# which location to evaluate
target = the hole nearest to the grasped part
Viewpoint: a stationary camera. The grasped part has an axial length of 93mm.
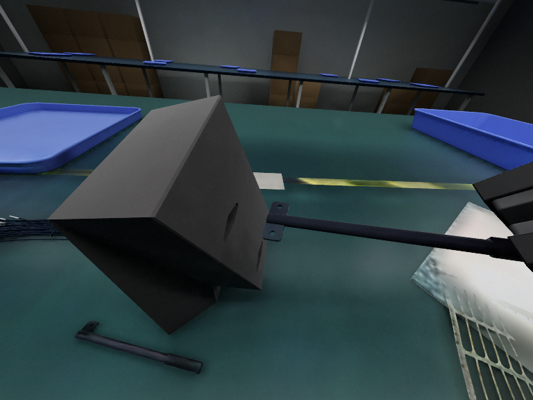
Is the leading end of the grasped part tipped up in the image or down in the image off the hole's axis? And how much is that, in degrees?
Up, 8°
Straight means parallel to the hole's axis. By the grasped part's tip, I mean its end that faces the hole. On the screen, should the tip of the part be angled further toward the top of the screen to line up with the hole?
No
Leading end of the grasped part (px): (267, 218)
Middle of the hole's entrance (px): (231, 219)
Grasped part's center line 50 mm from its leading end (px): (414, 237)
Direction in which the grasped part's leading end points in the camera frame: [-0.95, -0.09, 0.29]
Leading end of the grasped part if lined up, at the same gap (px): (269, 219)
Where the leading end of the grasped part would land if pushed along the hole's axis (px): (226, 219)
